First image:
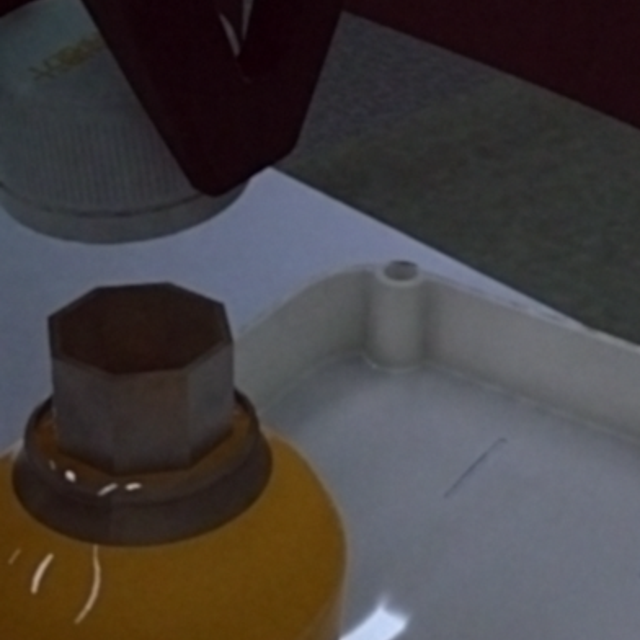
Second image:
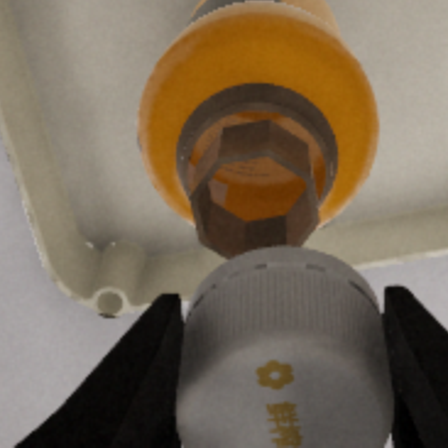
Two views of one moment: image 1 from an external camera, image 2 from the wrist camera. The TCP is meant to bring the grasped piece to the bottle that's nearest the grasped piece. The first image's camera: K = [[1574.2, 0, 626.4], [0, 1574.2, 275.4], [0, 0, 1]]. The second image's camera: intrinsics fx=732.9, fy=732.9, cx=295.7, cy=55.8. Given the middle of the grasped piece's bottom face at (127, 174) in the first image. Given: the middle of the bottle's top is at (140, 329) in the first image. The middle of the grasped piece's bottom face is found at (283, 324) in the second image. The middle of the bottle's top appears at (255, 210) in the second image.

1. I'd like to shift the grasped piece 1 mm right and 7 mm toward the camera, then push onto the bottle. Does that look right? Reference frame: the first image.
Not yet. That move goes the wrong way. Tilt the grasped piece's back end 5° right and 4° away from the camera, pivoting on its leading end. Shift the grasped piece 1 mm right and 7 mm away from the camera. Then push it straight on.
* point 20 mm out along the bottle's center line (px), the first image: (136, 202)
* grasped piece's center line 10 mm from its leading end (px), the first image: (116, 105)
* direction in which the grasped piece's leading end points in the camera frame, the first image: [-0.06, 0.80, 0.59]
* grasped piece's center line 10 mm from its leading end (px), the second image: (284, 374)
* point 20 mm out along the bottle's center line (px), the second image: (252, 267)
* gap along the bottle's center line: 28 mm
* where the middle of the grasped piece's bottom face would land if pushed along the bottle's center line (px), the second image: (281, 234)
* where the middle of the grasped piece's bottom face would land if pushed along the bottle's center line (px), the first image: (134, 359)
